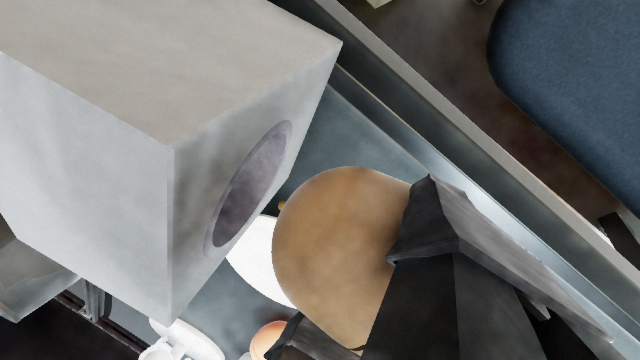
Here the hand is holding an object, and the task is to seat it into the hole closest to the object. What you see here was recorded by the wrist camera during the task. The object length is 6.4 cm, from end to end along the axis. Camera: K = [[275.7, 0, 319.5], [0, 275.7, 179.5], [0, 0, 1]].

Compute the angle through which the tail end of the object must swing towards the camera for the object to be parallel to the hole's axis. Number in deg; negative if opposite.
+1
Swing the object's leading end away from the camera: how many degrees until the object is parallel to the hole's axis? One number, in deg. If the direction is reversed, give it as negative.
+1
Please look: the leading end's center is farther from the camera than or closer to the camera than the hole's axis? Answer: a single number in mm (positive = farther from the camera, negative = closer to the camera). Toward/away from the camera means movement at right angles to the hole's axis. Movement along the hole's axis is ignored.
-24.8
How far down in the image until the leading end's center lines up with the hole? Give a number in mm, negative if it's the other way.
+0.5
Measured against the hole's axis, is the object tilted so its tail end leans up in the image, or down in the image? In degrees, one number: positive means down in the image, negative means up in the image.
+1
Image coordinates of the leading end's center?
(278, 203)
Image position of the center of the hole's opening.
(253, 190)
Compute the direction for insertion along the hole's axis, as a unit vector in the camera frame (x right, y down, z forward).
[-0.87, -0.49, 0.04]
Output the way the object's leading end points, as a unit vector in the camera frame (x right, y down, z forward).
[-0.86, -0.51, 0.01]
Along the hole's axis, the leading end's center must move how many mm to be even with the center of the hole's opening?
13.5 mm
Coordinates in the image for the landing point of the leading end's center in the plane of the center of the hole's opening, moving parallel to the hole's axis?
(236, 178)
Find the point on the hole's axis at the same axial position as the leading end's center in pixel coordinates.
(285, 208)
